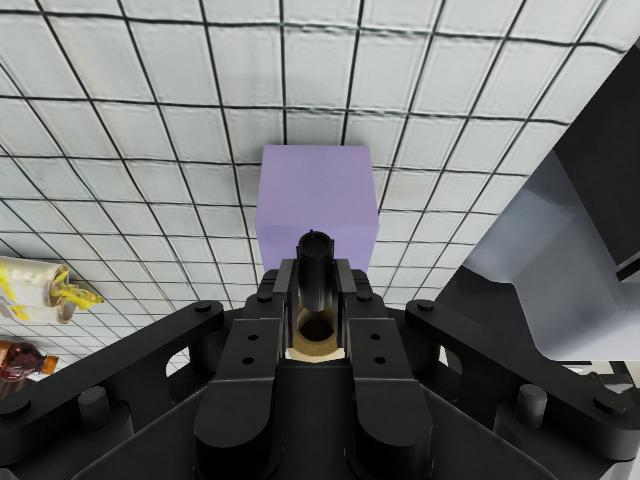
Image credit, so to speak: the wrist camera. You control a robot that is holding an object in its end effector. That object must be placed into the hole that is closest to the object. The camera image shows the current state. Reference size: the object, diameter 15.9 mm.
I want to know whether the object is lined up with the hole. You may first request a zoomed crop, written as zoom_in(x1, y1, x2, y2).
zoom_in(230, 210, 370, 350)
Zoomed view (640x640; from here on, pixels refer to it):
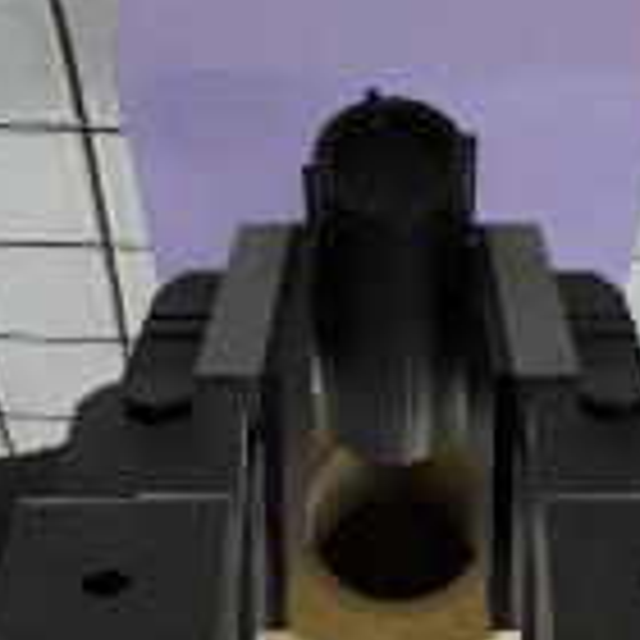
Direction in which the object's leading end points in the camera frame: [-0.01, 0.63, 0.78]
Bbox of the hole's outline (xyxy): [306, 430, 485, 601]
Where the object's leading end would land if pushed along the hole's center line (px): (391, 489)
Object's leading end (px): (391, 398)
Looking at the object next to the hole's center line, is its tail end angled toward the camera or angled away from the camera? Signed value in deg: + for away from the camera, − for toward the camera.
5
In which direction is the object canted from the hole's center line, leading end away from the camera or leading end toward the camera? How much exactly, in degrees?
5 degrees toward
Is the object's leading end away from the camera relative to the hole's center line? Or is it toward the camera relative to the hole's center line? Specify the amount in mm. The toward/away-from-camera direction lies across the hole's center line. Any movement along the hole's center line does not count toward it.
2.9 mm away
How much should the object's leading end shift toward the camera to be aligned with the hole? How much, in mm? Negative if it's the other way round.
2.9
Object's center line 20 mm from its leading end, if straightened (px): (392, 309)
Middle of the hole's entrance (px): (396, 513)
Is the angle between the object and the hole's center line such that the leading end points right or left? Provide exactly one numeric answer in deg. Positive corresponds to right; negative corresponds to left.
0
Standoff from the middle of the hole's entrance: 25.5 mm
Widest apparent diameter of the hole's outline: 179 px
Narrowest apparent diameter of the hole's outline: 171 px
